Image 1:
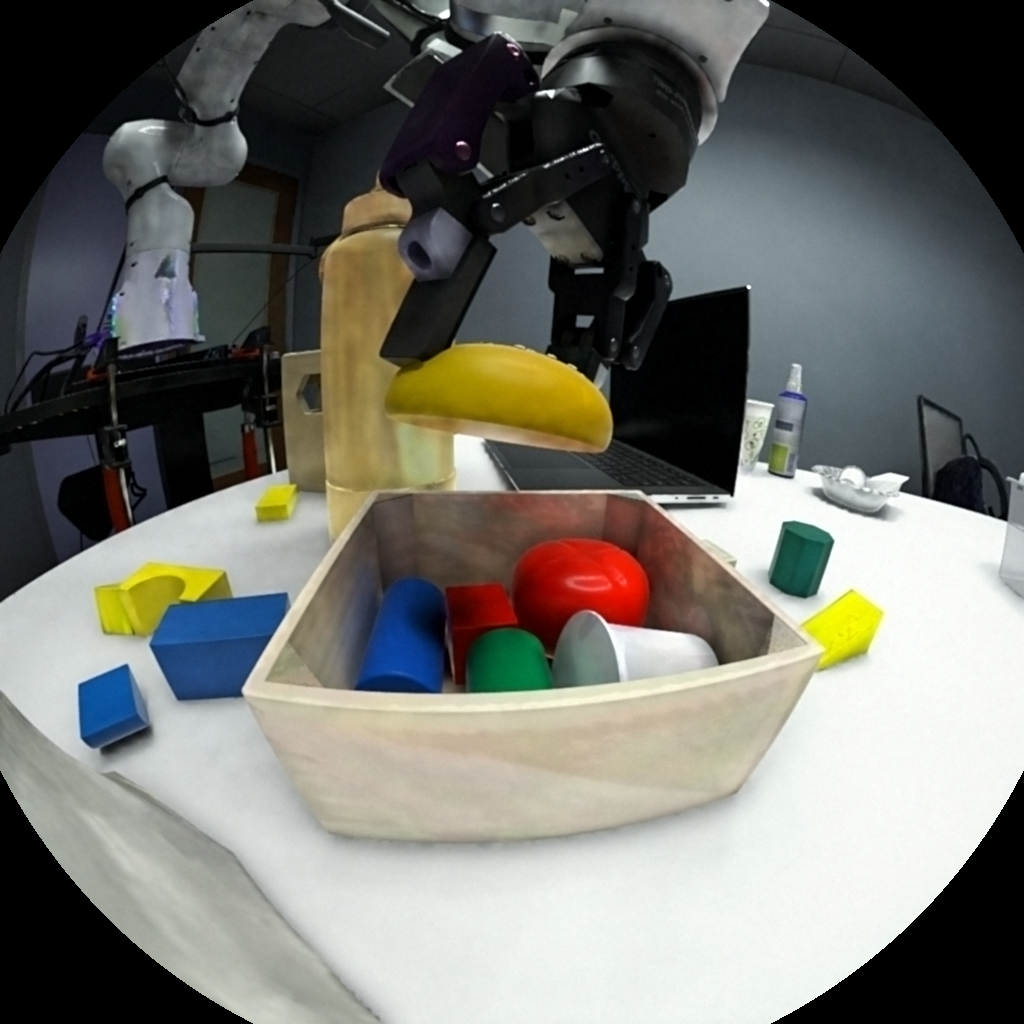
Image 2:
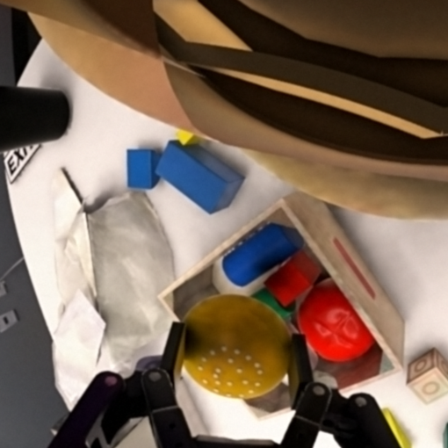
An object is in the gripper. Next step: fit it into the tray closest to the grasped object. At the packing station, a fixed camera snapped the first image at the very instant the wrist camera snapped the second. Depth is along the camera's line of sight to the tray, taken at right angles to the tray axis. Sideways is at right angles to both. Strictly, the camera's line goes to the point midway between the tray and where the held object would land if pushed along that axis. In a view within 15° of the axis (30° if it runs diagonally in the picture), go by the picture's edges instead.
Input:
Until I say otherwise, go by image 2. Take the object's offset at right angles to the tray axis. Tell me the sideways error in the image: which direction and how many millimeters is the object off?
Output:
Left, 11.2 mm
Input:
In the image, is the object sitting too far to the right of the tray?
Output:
No
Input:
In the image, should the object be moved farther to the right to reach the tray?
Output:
Yes
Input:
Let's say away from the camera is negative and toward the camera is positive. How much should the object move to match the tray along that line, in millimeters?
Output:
-6.6 mm
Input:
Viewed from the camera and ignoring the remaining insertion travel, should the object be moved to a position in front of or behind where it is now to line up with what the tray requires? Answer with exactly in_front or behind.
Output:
behind
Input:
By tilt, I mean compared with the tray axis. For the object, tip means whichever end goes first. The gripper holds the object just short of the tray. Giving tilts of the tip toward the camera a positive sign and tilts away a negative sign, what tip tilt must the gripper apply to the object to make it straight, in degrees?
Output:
+9°
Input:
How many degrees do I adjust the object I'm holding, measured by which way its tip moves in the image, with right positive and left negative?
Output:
12°
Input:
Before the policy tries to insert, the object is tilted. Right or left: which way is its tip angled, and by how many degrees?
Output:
Left, 12 degrees
